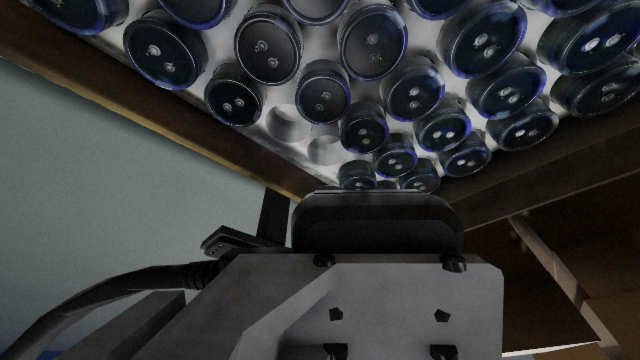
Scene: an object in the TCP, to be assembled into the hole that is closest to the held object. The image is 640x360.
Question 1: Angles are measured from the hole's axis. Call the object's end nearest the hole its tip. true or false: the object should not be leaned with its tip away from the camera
false
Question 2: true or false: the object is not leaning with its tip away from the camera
true
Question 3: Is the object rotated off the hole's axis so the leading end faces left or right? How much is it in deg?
Right, 1 degree
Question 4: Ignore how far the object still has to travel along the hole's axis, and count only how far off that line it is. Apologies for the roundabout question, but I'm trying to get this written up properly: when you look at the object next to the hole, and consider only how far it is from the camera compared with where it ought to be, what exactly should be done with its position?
Move it closer to the camera
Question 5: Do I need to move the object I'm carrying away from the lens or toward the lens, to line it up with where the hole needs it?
I need to move it toward the lens.
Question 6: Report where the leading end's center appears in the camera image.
(328, 197)
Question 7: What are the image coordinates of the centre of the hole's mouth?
(327, 152)
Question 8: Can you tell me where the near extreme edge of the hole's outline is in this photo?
(327, 135)
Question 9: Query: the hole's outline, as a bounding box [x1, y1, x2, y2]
[307, 135, 348, 166]
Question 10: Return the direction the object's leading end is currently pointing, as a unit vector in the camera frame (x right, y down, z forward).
[0.01, -0.80, 0.60]
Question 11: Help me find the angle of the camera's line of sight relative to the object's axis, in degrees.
58 degrees
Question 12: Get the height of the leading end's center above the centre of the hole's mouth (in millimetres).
46.3 mm
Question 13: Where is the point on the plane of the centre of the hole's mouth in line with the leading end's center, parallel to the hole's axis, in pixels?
(327, 159)
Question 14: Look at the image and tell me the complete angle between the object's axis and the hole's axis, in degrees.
4 degrees
